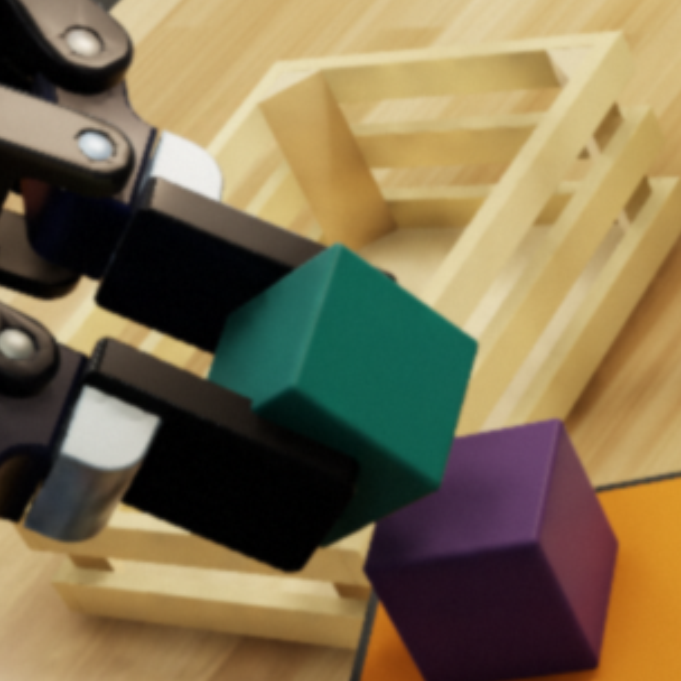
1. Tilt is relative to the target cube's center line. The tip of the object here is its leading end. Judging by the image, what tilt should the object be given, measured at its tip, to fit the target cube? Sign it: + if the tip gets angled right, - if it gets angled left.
-25°
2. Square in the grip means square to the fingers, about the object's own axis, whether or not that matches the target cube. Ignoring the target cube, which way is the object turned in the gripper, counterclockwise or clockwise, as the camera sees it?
It's turned clockwise in the gripper.
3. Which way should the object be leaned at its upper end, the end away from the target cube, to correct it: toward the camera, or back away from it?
Toward the camera
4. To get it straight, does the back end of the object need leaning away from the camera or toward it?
Toward the camera
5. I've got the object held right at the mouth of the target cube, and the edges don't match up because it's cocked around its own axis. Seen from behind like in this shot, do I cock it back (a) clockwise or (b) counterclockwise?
b
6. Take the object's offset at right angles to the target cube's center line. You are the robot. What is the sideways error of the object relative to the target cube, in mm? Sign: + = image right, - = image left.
-4 mm
